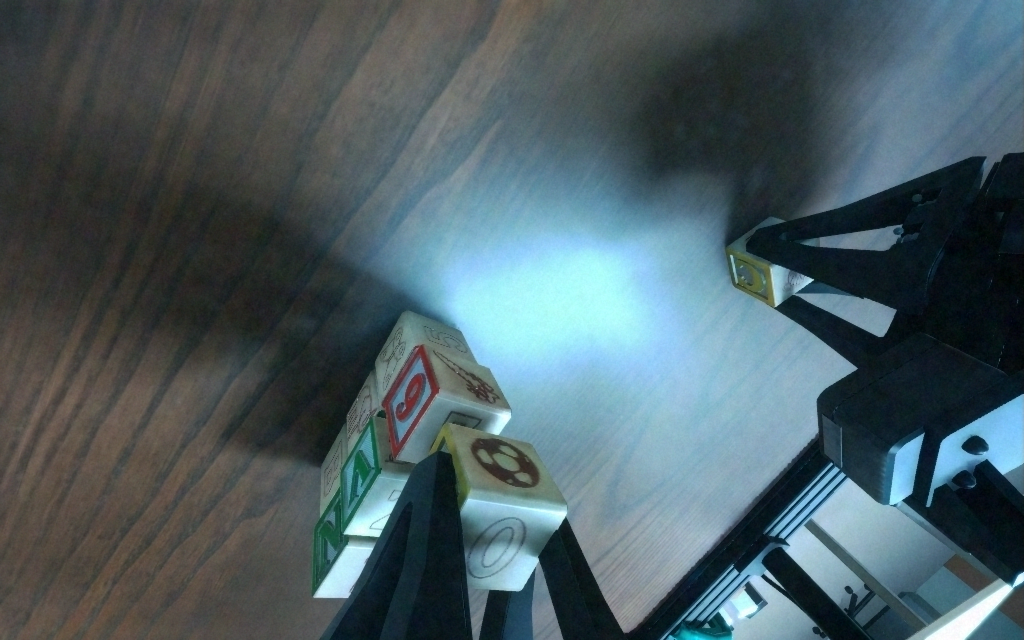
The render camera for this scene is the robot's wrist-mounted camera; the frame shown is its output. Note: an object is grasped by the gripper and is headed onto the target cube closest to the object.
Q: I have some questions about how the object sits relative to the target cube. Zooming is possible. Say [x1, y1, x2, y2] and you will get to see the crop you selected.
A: [360, 340, 600, 580]
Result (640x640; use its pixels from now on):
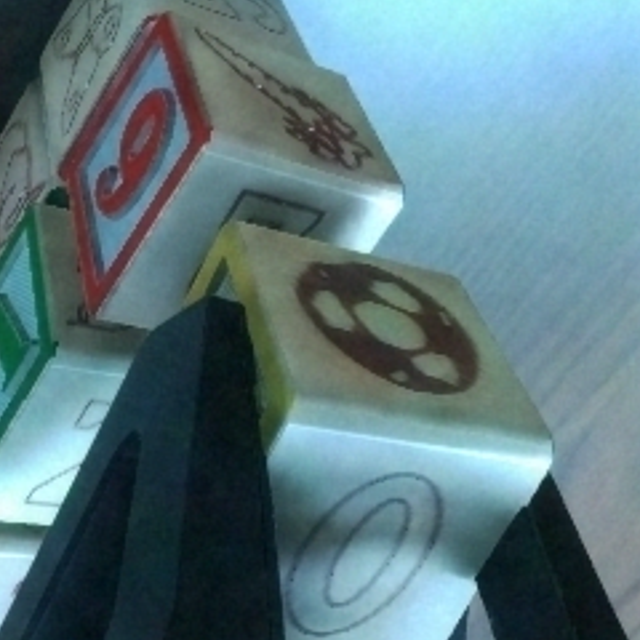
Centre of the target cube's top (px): (255, 259)
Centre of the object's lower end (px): (290, 346)
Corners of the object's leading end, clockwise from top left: (227, 211), (452, 268), (345, 464), (118, 429)
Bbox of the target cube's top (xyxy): [89, 136, 411, 364]
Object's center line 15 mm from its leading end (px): (323, 439)
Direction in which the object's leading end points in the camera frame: [-0.33, -0.35, 0.88]
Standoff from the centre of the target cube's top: 11.2 mm
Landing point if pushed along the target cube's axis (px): (266, 280)

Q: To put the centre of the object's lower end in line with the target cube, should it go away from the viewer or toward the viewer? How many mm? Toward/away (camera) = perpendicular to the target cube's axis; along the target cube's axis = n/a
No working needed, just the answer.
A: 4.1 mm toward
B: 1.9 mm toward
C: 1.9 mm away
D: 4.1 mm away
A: A

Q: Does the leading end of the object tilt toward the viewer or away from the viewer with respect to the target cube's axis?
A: Away

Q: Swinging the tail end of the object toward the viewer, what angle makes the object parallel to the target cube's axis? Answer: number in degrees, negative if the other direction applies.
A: -7.3

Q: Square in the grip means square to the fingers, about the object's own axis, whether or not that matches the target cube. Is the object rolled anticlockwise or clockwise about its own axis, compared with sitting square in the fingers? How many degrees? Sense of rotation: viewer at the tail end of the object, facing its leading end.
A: Anticlockwise, 4.4°

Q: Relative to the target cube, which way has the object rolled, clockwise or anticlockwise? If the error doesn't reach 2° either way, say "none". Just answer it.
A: Anticlockwise

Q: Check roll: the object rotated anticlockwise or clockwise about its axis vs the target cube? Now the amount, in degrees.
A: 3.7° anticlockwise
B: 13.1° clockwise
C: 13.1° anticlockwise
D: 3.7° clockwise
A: A

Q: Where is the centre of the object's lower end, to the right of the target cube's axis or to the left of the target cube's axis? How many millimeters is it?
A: Right, 0.5 mm
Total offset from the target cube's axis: 4.2 mm
